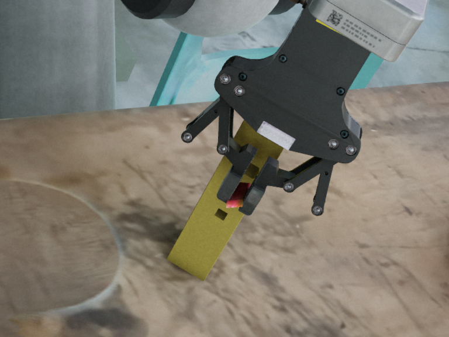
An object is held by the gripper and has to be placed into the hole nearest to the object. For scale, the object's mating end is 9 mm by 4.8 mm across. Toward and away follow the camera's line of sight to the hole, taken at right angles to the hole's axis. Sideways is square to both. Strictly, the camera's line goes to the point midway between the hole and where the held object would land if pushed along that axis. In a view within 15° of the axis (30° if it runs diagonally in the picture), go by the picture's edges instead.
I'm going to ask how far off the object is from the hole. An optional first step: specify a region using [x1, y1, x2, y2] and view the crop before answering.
[200, 120, 300, 220]
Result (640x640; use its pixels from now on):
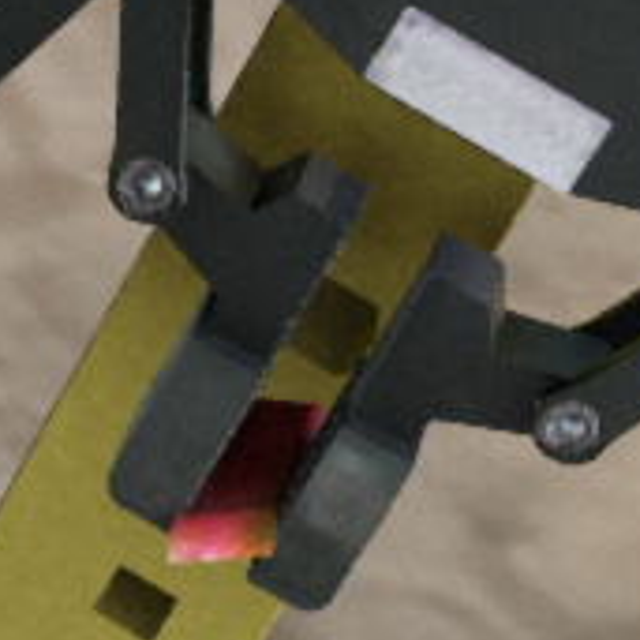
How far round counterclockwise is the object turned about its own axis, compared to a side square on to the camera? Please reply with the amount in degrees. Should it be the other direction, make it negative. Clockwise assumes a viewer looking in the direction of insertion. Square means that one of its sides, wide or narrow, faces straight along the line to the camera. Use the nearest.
19
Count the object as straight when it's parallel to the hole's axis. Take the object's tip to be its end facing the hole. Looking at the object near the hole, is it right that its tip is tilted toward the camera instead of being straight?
No
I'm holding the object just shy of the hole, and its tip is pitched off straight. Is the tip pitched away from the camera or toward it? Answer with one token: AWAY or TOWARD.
AWAY
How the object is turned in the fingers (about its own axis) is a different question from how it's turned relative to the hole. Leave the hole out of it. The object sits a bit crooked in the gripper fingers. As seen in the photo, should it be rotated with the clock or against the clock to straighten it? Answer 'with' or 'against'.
with
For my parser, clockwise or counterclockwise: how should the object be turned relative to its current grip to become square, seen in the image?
clockwise
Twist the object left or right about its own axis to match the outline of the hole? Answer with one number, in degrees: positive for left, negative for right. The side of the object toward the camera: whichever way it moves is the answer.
-25
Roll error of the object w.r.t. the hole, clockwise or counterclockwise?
counterclockwise
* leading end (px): (279, 412)
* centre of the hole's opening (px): (306, 311)
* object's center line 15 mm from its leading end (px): (246, 489)
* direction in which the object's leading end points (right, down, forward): [0.21, -0.46, 0.86]
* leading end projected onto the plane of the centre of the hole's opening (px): (333, 325)
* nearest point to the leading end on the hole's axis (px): (251, 397)
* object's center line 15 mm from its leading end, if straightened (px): (226, 498)
